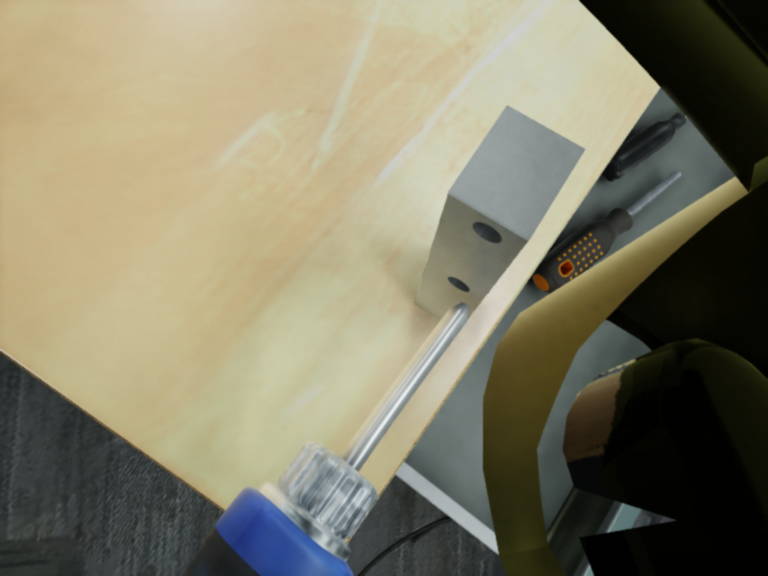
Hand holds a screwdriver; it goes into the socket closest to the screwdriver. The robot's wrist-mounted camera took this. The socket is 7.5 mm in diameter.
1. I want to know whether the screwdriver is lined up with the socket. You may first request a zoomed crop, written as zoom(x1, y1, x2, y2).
zoom(350, 230, 520, 400)
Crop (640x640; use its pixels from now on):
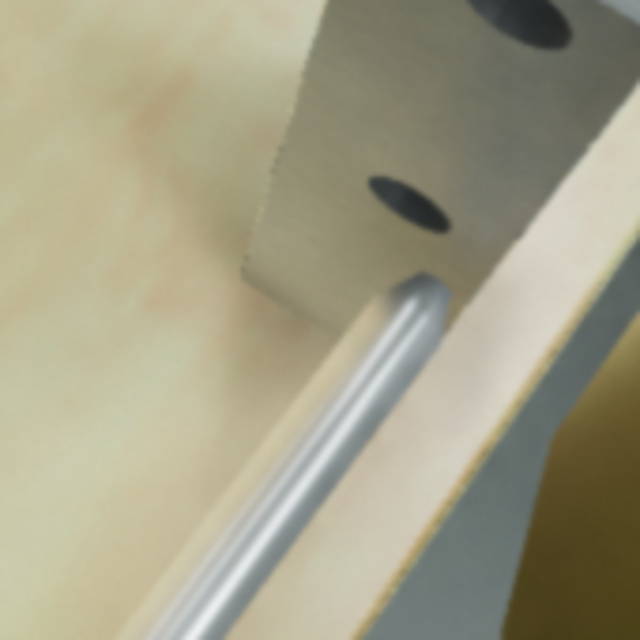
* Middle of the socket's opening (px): [409, 204]
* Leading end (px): [434, 284]
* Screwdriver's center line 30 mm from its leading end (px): [211, 581]
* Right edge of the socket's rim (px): [450, 229]
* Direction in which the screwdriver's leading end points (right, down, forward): [0.60, -0.73, 0.32]
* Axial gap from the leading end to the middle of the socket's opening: 3 mm
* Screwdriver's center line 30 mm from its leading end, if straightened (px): [233, 604]
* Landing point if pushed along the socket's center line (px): [455, 251]

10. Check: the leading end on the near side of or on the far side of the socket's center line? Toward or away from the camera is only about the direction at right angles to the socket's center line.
Far side

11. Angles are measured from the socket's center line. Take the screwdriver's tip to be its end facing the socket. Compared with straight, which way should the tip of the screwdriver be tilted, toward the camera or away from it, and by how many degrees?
Toward the camera, 5°

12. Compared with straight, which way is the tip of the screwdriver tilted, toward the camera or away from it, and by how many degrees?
Away from the camera, 5°
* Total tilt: 7°
